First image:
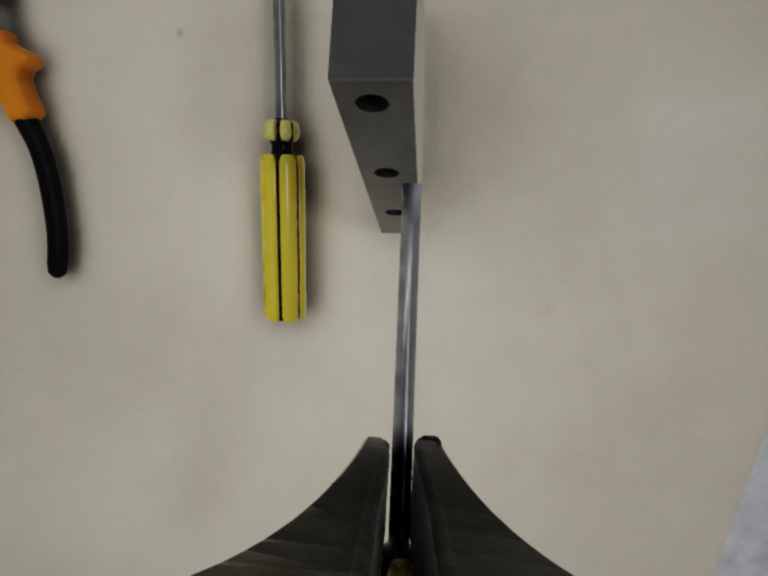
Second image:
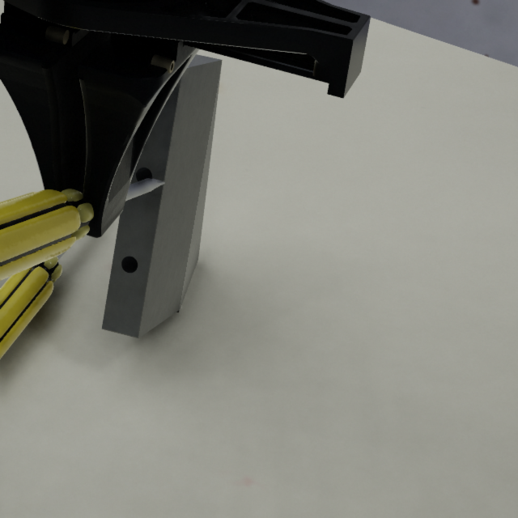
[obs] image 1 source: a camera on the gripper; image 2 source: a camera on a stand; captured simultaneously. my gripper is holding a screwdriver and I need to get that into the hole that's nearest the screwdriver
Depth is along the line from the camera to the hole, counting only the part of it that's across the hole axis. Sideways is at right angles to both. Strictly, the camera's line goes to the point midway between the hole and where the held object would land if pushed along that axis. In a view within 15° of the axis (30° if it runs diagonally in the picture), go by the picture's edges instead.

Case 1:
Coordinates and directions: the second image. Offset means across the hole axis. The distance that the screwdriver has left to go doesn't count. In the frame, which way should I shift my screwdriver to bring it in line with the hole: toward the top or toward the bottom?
top

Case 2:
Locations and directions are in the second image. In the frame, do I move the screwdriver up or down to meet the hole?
up

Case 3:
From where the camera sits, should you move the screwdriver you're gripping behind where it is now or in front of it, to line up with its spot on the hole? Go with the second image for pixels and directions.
Behind
